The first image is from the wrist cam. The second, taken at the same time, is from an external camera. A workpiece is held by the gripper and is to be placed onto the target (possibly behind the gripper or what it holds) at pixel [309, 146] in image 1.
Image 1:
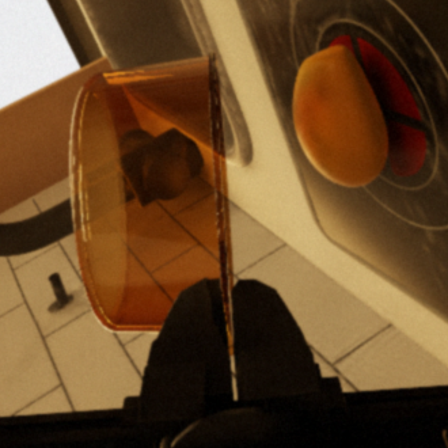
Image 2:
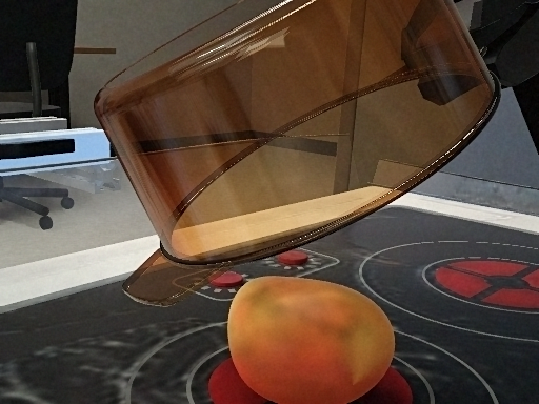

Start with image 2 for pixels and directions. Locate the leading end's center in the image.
(321, 160)
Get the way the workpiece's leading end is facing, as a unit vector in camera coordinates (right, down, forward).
[0.46, 0.83, 0.31]
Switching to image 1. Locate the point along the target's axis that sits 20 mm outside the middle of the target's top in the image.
(257, 177)
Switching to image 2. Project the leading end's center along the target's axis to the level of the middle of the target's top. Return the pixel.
(315, 287)
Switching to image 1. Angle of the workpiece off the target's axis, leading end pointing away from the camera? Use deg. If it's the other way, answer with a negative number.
-15
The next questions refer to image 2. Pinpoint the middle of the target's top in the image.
(316, 287)
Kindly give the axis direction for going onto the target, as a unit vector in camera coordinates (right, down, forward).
[-0.03, 0.97, 0.22]
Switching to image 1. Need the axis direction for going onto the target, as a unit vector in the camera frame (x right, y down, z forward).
[0.83, -0.50, 0.24]
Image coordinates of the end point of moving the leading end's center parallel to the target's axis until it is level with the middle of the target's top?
(309, 145)
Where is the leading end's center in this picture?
(226, 195)
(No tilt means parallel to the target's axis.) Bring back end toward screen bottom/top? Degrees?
Toward screen bottom, 26°
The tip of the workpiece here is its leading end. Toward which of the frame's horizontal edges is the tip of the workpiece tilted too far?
Toward the bottom edge
